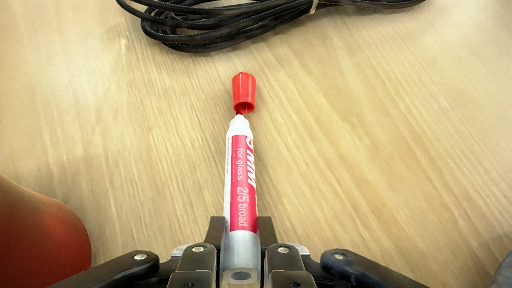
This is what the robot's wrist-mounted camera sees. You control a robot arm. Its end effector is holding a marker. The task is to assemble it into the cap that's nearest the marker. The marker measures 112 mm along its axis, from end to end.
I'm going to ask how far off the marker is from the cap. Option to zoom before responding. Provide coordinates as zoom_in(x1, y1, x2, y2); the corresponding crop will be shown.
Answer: zoom_in(180, 70, 280, 170)
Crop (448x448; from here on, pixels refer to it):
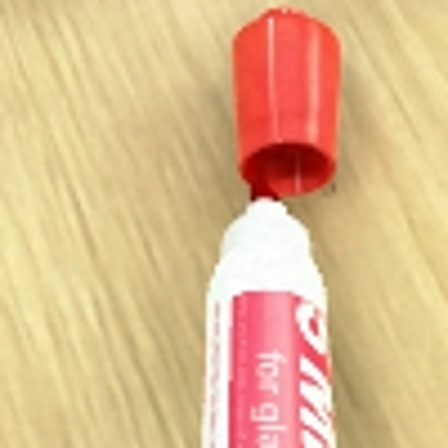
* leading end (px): [261, 185]
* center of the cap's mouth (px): [287, 169]
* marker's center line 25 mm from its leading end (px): [261, 300]
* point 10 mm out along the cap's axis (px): [287, 224]
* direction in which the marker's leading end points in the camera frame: [-0.04, -0.71, 0.70]
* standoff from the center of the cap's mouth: 4.0 mm
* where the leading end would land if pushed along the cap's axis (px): [260, 163]
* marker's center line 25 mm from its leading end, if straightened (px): [261, 329]

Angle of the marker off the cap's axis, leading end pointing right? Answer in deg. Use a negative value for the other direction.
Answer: 0

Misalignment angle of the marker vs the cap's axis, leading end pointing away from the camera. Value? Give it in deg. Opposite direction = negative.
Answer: 16

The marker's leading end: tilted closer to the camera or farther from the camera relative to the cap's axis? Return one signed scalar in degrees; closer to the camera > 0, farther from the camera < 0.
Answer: -16
